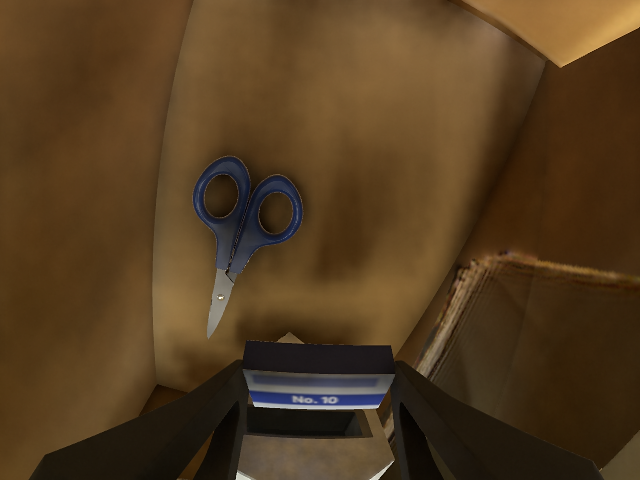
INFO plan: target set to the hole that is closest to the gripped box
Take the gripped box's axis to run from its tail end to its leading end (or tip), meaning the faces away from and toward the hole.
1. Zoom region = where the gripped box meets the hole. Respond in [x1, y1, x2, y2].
[210, 260, 430, 480]
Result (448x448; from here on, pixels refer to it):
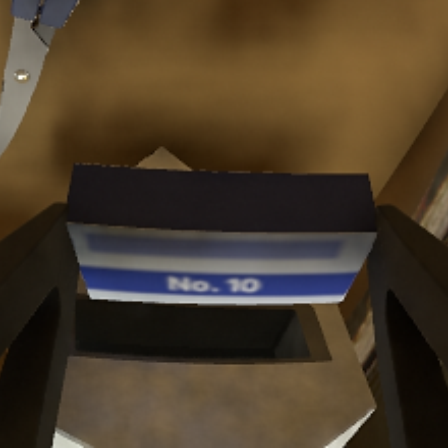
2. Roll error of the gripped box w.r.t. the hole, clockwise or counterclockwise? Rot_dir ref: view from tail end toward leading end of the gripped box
clockwise
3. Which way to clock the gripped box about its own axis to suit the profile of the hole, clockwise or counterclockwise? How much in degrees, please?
counterclockwise, 7.6°
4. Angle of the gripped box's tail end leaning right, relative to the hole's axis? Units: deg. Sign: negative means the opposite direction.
-8.1
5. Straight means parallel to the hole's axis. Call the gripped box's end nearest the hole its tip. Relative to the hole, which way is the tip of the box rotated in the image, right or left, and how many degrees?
Right, 8.1 degrees
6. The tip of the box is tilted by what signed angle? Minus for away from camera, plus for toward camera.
-16.4°
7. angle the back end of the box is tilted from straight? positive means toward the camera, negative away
+16.4°
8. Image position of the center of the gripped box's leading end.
(216, 276)
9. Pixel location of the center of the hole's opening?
(194, 332)
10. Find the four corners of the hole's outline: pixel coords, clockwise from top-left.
(73, 297), (295, 308), (311, 357), (75, 352)
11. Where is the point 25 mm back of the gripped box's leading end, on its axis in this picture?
(223, 206)
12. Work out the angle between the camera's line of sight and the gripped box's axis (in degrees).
28.8°
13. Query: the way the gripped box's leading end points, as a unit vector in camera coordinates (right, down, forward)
[-0.05, 0.83, 0.56]
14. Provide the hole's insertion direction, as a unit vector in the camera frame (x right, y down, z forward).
[-0.27, 0.90, 0.34]
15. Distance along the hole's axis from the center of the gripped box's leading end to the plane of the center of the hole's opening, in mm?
19.4 mm
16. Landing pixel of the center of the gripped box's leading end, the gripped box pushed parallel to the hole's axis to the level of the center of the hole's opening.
(193, 332)
